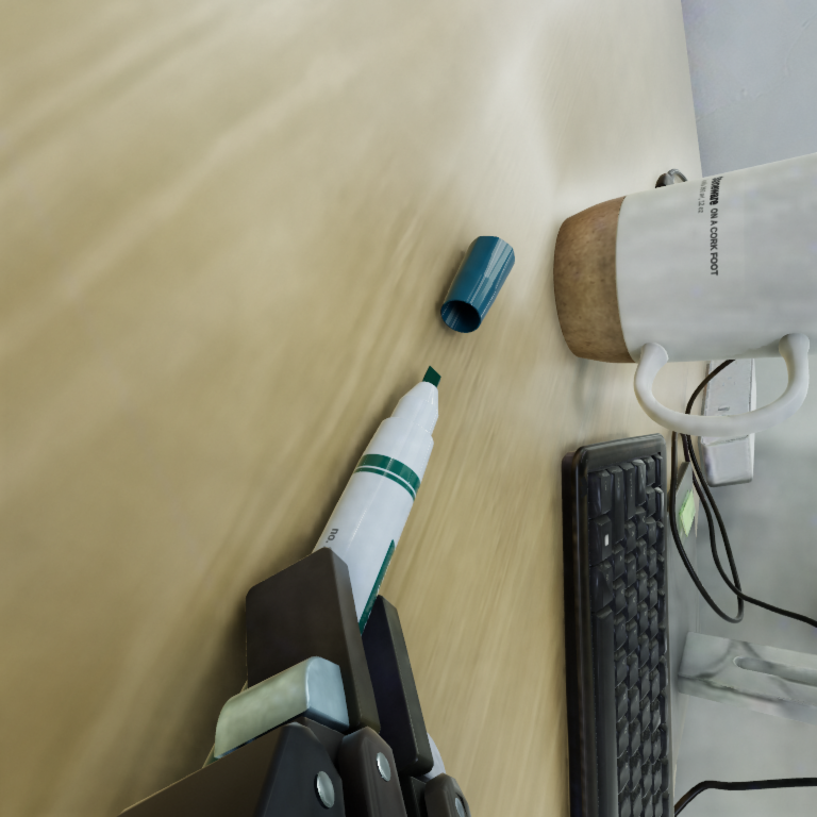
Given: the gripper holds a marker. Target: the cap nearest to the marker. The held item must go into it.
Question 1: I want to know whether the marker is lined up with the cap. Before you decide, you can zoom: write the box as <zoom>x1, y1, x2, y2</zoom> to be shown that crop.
<zoom>360, 280, 530, 450</zoom>
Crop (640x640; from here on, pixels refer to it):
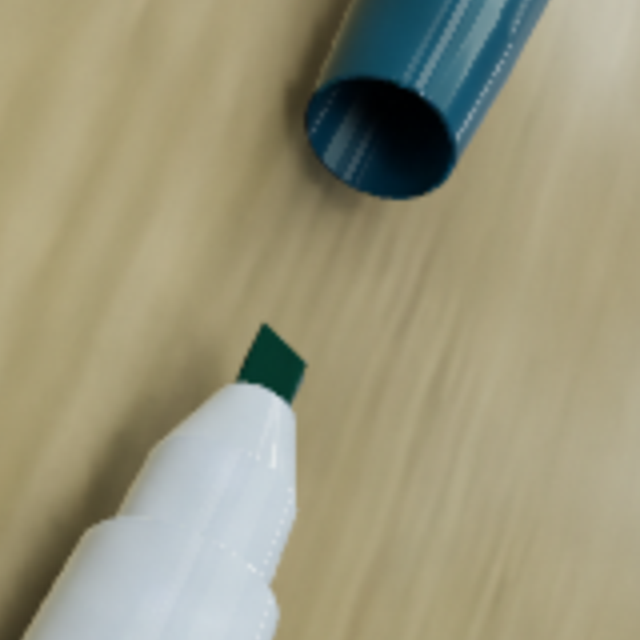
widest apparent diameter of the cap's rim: 150 px
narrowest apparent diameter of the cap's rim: 110 px
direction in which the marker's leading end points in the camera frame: [0.35, -0.76, 0.55]
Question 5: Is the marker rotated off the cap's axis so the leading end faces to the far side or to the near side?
near side
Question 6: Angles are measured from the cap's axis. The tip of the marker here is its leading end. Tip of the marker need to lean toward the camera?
No
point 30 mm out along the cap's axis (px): [257, 379]
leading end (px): [276, 335]
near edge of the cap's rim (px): [405, 87]
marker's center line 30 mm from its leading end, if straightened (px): [130, 624]
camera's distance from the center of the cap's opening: 18.5 cm
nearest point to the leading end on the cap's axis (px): [276, 341]
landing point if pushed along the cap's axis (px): [379, 133]
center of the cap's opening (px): [379, 138]
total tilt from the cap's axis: 3 deg
